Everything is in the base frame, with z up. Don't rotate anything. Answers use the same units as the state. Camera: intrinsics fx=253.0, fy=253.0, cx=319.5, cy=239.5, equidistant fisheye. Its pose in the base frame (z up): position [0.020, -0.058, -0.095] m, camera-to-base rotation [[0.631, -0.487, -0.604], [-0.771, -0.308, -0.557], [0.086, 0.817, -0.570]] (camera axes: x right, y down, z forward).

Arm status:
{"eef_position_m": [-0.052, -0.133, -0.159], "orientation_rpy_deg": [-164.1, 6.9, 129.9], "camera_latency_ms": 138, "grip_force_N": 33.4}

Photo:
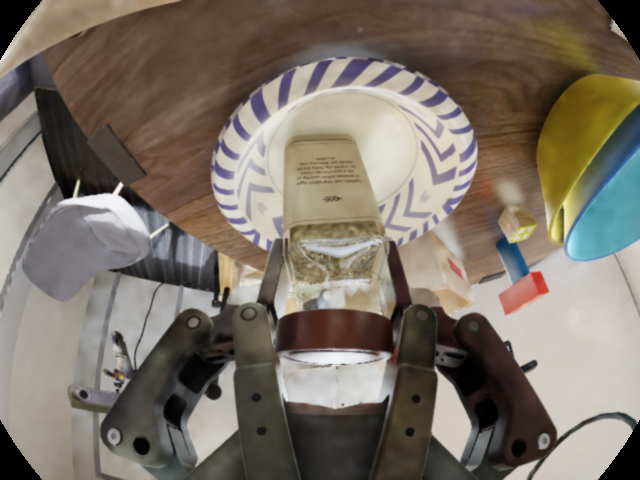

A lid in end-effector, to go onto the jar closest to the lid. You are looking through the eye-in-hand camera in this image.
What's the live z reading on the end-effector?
-0.159
